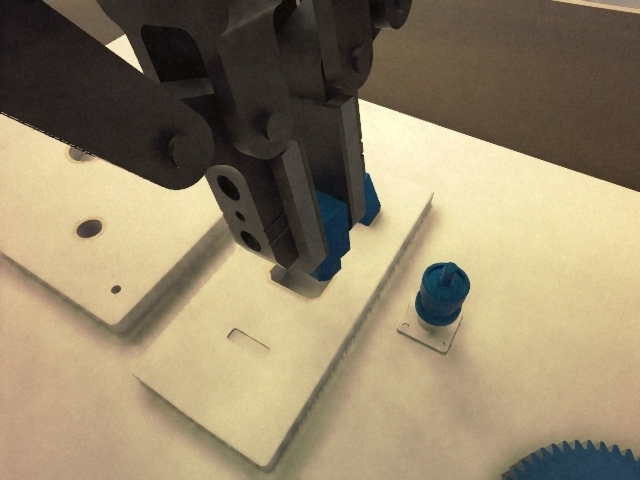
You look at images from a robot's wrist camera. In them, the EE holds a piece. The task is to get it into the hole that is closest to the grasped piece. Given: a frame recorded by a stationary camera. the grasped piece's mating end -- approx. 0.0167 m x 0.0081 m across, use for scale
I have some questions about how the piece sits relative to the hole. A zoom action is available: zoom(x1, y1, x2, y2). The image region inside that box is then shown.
zoom(230, 220, 400, 390)
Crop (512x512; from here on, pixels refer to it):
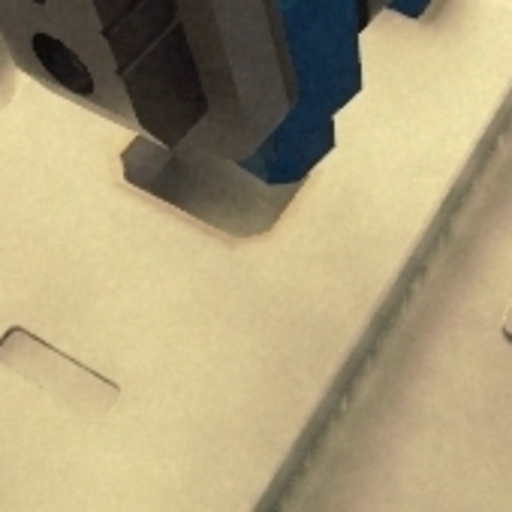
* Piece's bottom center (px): [249, 131]
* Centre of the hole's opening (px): [208, 172]
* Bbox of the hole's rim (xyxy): [121, 105, 308, 237]
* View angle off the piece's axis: 40°
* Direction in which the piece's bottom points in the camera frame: [0.10, 0.67, 0.73]
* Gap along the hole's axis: 15.7 mm
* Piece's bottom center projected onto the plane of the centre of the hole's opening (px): [254, 210]

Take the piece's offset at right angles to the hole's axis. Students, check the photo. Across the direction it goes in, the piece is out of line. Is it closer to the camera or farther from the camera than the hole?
Closer

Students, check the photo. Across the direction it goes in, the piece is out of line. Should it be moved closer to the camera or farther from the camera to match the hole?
Farther

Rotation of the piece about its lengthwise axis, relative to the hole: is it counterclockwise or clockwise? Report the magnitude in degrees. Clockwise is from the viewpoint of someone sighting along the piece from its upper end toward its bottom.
11° clockwise

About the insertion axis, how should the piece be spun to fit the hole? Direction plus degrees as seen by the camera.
CCW 11°

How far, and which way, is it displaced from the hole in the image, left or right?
4.7 mm right

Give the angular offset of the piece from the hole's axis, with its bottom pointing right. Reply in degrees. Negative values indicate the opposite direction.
4

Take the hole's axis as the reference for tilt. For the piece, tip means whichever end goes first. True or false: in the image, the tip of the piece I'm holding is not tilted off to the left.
True
